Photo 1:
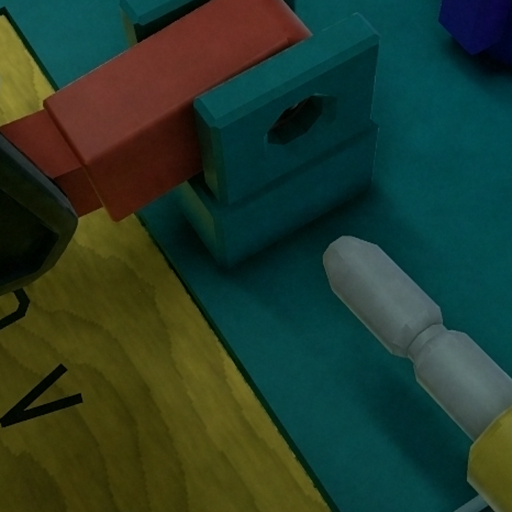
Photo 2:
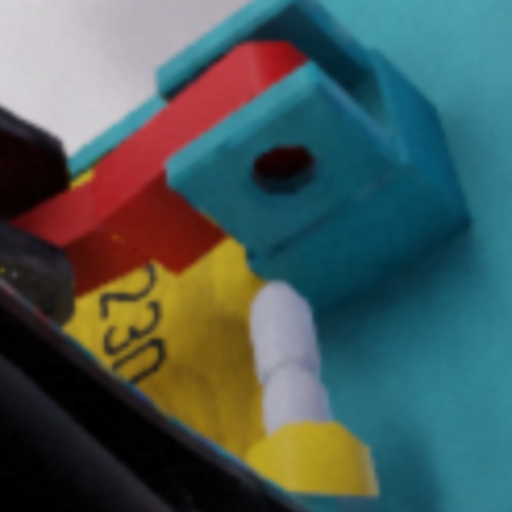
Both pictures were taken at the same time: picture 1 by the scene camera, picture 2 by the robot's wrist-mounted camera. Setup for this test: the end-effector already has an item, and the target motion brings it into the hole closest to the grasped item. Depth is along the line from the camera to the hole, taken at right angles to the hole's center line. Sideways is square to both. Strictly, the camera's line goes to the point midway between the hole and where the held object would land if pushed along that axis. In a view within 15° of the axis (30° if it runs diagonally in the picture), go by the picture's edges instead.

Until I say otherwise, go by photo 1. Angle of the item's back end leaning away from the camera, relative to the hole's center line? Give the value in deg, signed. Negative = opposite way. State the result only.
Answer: -5
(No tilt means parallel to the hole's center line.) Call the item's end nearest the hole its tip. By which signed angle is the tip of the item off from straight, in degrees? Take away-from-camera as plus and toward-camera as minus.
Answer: +5°
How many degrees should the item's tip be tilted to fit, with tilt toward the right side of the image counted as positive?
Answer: 7°
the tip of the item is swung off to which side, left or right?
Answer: left
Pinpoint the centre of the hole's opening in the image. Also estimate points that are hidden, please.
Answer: (300, 126)
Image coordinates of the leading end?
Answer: (336, 248)
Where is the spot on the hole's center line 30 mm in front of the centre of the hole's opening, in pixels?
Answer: (421, 283)
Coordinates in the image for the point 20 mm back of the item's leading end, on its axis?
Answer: (433, 349)
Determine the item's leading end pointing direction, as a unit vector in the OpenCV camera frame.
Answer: [-0.56, -0.64, 0.52]
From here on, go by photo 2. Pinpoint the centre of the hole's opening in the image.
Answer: (285, 175)
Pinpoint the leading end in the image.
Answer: (276, 295)
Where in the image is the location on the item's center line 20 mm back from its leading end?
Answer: (292, 389)
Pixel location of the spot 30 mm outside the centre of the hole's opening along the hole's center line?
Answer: (314, 327)
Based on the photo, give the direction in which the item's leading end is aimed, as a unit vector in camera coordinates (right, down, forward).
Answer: [-0.11, -0.55, 0.83]
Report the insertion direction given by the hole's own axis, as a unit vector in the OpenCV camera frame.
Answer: [-0.12, -0.67, 0.73]
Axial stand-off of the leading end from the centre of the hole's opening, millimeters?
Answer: 18.9 mm
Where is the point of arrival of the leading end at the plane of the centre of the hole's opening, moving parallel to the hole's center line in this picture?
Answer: (260, 203)
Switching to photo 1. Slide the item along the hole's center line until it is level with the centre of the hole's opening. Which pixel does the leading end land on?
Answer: (264, 152)
